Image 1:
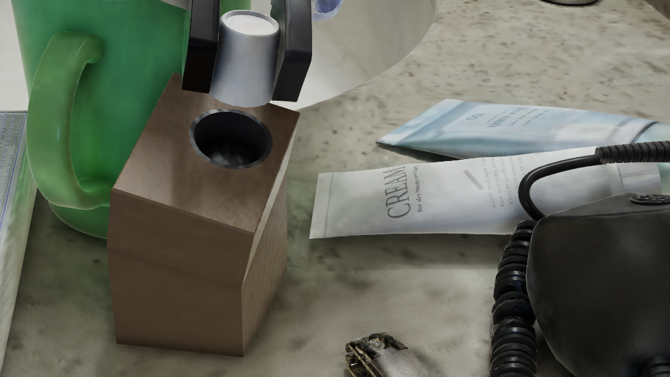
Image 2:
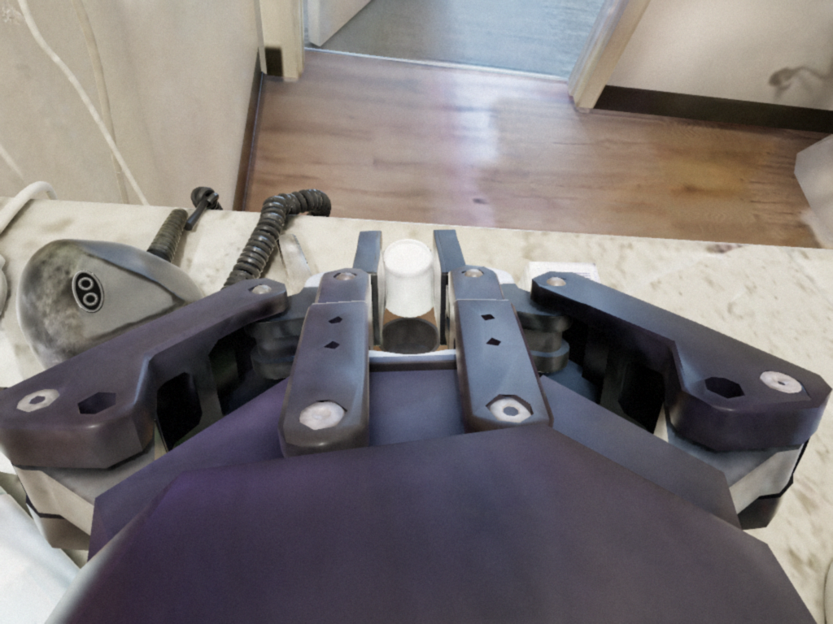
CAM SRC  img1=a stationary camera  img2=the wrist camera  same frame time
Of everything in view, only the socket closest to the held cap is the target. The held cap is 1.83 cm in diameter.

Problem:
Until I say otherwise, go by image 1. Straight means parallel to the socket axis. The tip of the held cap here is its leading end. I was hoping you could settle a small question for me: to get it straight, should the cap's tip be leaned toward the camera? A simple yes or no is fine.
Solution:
No
